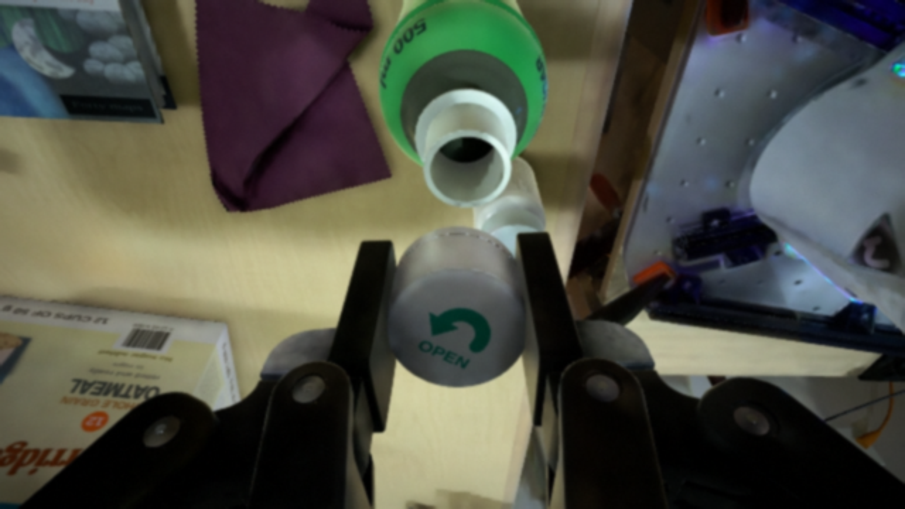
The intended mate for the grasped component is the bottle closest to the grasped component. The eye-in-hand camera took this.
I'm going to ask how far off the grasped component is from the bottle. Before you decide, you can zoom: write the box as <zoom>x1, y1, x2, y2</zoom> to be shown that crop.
<zoom>320, 60, 660, 400</zoom>
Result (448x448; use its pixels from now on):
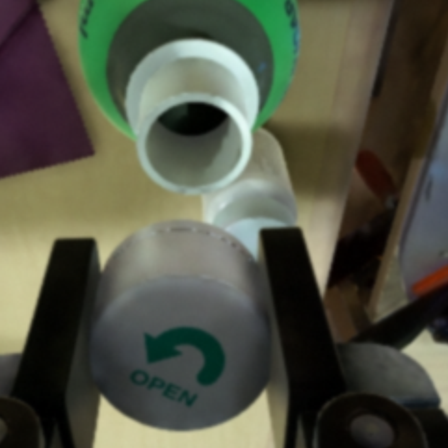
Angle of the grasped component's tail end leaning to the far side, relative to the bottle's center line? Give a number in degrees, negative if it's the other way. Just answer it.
-15
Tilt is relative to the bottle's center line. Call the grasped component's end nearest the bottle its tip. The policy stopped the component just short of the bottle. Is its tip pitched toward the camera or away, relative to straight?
Its tip is pitched away from the camera.
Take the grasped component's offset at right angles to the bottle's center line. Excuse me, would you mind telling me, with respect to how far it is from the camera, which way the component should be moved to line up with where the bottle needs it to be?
Nearer the camera
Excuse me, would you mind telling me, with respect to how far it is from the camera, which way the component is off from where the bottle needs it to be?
Too far from the camera
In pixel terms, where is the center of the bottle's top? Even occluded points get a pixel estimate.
x=194, y=147
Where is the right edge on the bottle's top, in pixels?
x=252, y=145
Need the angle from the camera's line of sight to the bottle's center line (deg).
29°
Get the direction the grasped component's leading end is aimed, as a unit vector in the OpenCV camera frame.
[0.01, -0.42, 0.91]
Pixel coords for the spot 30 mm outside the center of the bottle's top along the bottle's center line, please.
x=198, y=231
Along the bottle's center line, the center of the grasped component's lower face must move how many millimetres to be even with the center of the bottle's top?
34.3 mm
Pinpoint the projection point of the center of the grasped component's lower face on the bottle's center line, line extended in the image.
x=199, y=245
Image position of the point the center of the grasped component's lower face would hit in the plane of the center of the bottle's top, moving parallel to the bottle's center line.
x=179, y=193
